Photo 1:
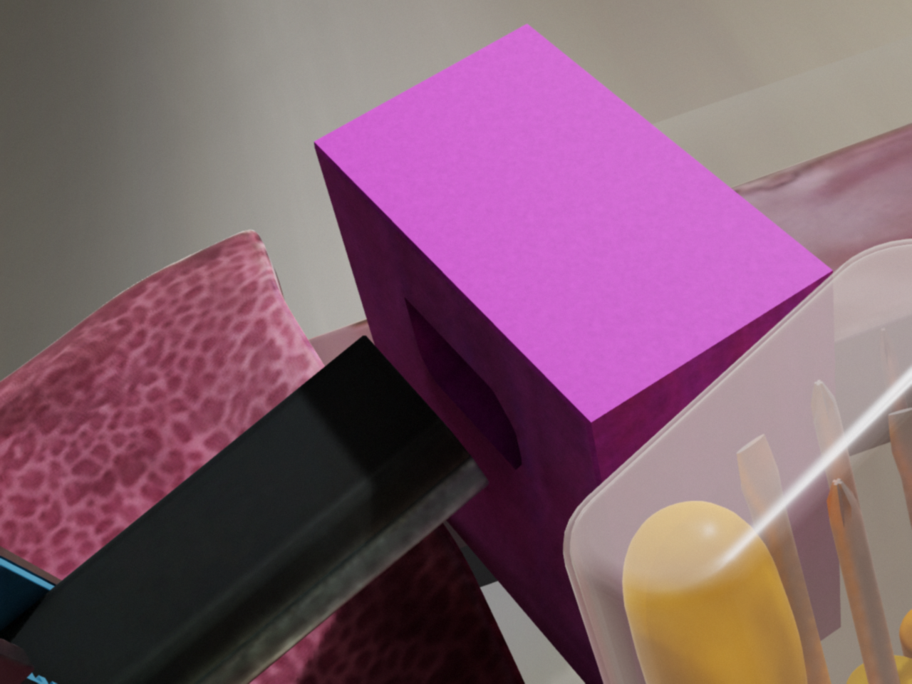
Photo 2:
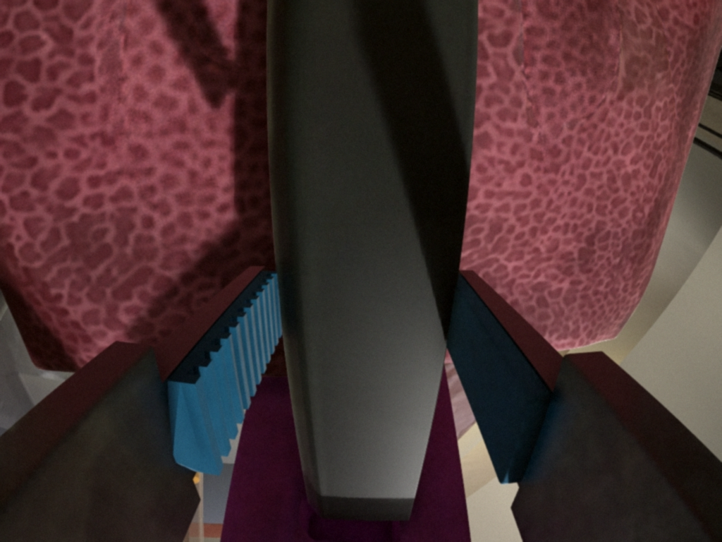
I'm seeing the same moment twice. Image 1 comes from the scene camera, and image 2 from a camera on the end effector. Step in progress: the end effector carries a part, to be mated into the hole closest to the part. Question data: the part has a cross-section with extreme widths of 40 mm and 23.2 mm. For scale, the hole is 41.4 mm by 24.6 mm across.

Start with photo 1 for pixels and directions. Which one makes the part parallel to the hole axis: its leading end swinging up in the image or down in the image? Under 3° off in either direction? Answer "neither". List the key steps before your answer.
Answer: Leading end at [431, 413]
50 mm back along its center line: [250, 562]
If it were straight, that would be at [232, 535]
The difference has a component of 32.9 px down in the image
At about 4.72 px/mm, that's 32.9 / 4.72 = 7.0 mm
Its back end leans asin(7.0 / 50) = 8° that way, so its leading end points up in the image
Final answer: Down
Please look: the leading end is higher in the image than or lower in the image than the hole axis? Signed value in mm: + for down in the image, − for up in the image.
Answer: 0.9
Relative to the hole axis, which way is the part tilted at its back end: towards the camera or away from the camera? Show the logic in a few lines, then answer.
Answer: If it were straight, the part would be seen about 77° from end-on
It's seen about 87° from end-on
Its back end leans 87 - 77 = 10° away from the camera, so its leading end points towards the camera
Final answer: Away
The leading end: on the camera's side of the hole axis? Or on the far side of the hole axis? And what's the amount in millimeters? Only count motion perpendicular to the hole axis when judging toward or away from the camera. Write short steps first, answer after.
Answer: Photo 1: leading end at [431, 413], hole at [464, 388]
Photo 2: leading end at [358, 496], hole at [349, 514]
Let g be the gap along the axis, d the offset away from photo 1's camera, and s the offset downward in photo 1
s ≈ 0.9 mm
In photo 1 it looks 9.1 mm out along the axis: 0.97 g + 0.25 d = 9.1
In photo 2 it looks 4.0 mm across the axis (right is positive): 0.69 d - 0.73 s = 4.0
Solving: g = 7.6 mm, d = 6.7 mm
Final answer: 6.7 mm to the far side
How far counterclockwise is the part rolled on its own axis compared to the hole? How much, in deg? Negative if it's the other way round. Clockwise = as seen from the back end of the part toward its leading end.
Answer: -1
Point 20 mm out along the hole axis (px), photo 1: [386, 435]
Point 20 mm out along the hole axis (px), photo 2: [348, 501]
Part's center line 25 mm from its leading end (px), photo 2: [358, 463]
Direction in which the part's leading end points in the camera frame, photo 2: [-0.02, 0.90, 0.43]
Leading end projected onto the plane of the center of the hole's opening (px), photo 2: [358, 501]
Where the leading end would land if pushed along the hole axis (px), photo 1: [460, 396]
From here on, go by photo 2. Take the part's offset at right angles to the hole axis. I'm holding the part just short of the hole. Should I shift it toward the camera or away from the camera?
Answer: I should shift it toward the camera.
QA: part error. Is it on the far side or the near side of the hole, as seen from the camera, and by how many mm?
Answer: Far side, 5.8 mm
